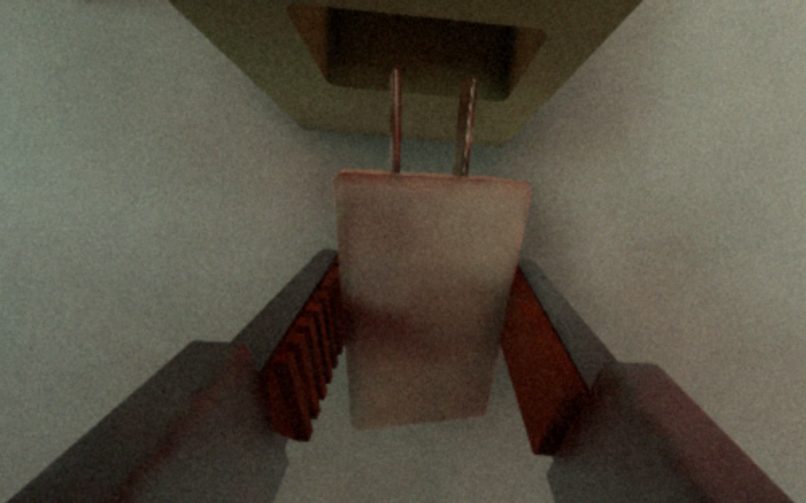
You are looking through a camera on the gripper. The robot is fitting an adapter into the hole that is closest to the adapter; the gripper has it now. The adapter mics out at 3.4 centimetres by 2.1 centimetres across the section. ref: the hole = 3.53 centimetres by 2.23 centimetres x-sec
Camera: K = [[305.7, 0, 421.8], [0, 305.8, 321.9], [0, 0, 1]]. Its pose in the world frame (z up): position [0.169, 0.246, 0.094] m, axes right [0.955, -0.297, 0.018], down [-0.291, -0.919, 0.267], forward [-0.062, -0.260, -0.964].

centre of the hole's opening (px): (418, 63)
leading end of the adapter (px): (433, 74)
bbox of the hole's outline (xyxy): [280, 1, 551, 102]
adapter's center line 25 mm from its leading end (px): (424, 228)
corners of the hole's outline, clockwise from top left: (280, 1), (551, 30), (505, 102), (329, 85)
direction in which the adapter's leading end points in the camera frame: [0.06, -0.88, -0.47]
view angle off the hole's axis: 65°
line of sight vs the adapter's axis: 79°
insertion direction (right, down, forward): [0.08, -0.96, -0.26]
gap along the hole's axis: 1 mm
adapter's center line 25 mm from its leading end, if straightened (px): (422, 230)
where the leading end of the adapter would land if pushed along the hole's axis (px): (434, 64)

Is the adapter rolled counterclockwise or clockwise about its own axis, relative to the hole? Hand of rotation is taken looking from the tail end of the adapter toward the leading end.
clockwise

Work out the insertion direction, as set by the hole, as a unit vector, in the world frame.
[0.37, 0.93, 0.00]

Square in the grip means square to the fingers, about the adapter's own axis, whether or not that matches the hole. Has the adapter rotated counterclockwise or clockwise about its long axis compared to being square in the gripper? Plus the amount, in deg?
12° clockwise

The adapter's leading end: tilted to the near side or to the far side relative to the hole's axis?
near side

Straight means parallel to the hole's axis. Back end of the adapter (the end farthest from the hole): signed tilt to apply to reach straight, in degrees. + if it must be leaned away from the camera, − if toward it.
-12°

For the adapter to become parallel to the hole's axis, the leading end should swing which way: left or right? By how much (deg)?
1° right

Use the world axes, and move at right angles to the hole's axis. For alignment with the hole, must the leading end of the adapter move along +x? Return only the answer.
no

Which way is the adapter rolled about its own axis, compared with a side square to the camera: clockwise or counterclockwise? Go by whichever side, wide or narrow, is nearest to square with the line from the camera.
clockwise

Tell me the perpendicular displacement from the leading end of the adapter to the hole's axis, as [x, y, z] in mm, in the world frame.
[-2.5, 1.0, 0.0]

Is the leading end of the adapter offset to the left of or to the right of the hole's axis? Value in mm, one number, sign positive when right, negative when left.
3

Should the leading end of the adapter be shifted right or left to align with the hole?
left

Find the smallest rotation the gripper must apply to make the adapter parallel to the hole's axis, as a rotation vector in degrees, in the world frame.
[-12, 5, -1]
